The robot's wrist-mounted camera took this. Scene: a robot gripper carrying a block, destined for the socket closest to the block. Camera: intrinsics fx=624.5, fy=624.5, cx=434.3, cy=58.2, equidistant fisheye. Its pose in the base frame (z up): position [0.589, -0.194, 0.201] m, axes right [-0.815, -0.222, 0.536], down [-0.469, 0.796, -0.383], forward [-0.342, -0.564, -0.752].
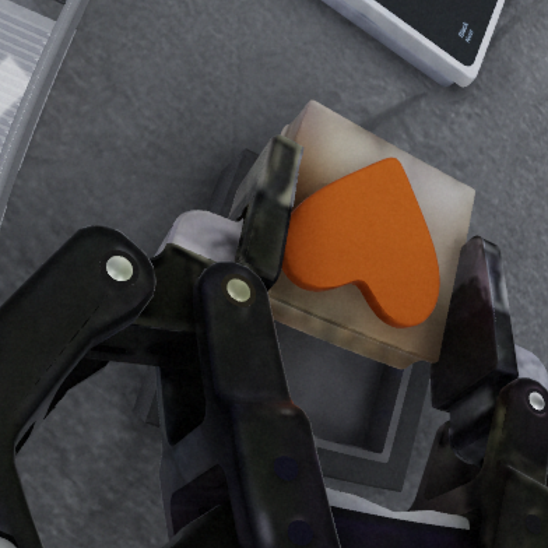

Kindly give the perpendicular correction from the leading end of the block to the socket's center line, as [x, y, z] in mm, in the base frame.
[-14.8, 23.3, 0.0]
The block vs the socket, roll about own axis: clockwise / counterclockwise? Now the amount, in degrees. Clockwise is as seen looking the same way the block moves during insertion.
clockwise, 2.6°
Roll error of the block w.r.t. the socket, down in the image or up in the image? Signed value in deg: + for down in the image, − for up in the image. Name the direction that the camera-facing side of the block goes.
-2.6
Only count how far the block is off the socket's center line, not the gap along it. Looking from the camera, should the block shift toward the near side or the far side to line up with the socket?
Far side
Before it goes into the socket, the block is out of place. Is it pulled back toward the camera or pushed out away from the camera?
Pulled back
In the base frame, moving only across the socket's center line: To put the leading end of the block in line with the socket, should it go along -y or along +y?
+y
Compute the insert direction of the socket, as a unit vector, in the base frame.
[0.00, 0.00, -1.00]
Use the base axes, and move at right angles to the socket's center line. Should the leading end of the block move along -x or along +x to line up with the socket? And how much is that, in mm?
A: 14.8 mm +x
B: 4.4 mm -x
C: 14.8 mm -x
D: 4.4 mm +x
C
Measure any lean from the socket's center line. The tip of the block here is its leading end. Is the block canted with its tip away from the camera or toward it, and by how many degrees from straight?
Tip toward the camera, 3.3°
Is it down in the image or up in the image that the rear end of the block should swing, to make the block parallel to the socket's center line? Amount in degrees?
down, 6.0°
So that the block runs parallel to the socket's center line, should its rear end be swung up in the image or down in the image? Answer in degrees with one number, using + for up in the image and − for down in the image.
-6.0
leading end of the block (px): (339, 249)
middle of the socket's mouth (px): (325, 352)
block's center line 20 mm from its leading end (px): (378, 228)
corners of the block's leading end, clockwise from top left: (282, 127), (437, 210), (400, 370), (216, 294)
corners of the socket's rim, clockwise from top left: (269, 239), (421, 300), (382, 454), (213, 406)
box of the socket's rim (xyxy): [213, 239, 421, 454]
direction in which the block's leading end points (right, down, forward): [-0.56, 0.47, 0.68]
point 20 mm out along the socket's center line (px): (355, 354)
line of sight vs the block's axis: 30.1°
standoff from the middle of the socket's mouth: 26.1 mm
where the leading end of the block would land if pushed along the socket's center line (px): (302, 260)
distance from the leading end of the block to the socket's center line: 27.6 mm
